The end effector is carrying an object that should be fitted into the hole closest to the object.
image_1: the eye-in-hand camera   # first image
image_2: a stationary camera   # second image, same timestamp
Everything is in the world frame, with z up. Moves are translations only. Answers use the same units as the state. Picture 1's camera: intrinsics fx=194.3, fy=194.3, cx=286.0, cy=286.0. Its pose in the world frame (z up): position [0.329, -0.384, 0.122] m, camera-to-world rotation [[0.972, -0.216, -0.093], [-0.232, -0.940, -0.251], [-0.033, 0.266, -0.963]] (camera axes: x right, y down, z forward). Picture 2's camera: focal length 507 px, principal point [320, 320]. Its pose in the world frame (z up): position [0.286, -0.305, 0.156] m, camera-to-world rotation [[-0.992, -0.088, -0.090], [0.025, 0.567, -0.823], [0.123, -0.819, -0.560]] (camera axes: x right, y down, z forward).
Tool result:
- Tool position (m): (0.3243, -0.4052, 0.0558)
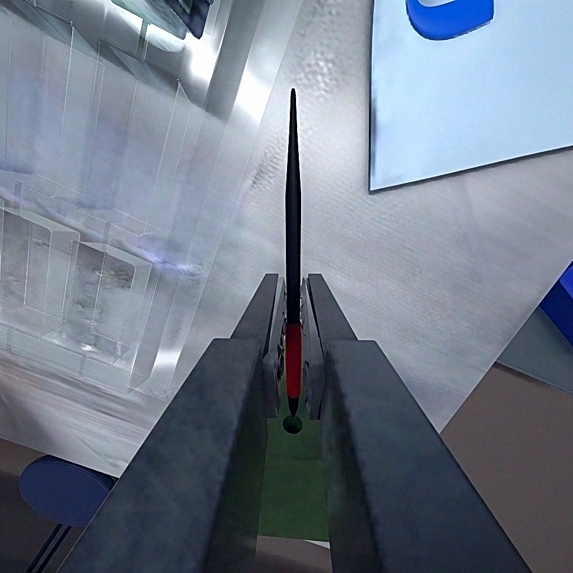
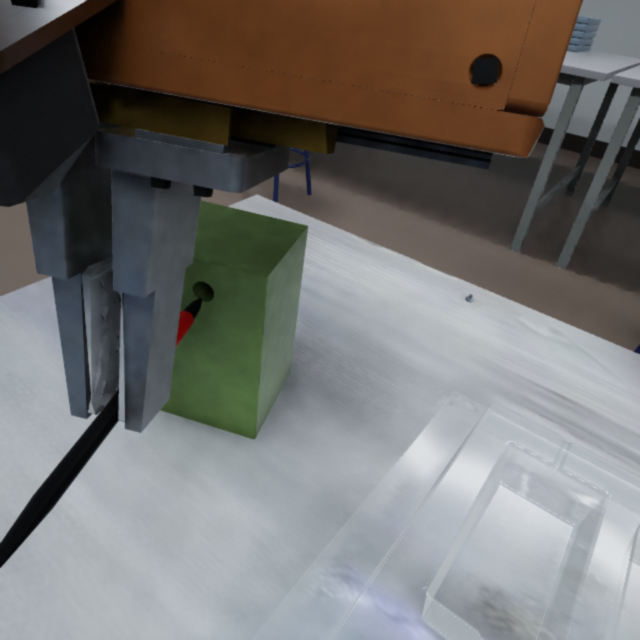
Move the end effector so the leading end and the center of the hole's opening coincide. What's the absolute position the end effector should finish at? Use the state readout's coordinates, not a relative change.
(0.3236, -0.4067, 0.0580)
